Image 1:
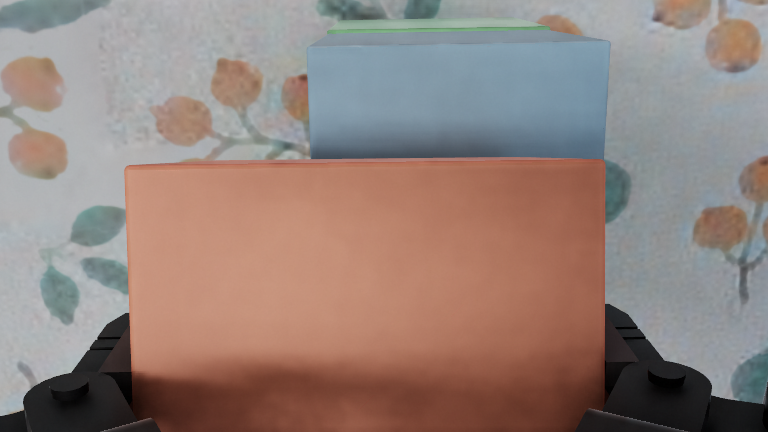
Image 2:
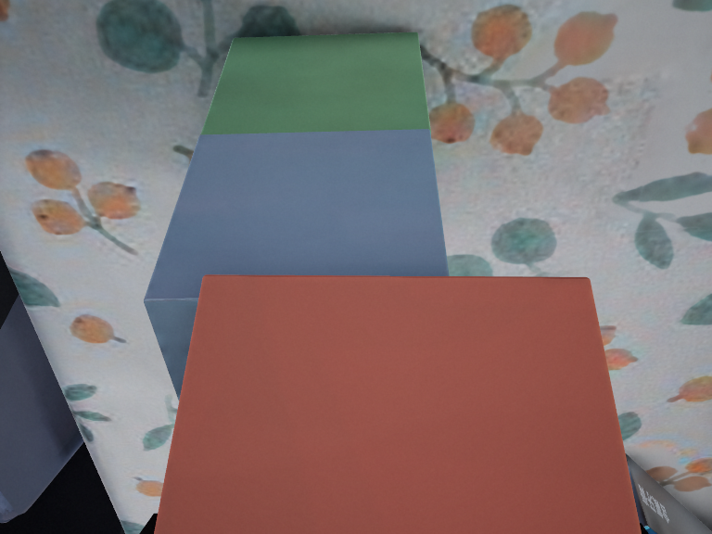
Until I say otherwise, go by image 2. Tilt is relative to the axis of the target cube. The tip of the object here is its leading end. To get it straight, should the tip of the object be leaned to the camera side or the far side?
Lean it 11.6° to the far side.
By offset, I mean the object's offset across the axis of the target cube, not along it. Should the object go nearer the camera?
No
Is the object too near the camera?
Yes
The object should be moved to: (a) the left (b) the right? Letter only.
a
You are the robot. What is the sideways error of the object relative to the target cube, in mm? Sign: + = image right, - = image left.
+19.8 mm
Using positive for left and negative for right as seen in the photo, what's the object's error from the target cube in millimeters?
-19.8 mm
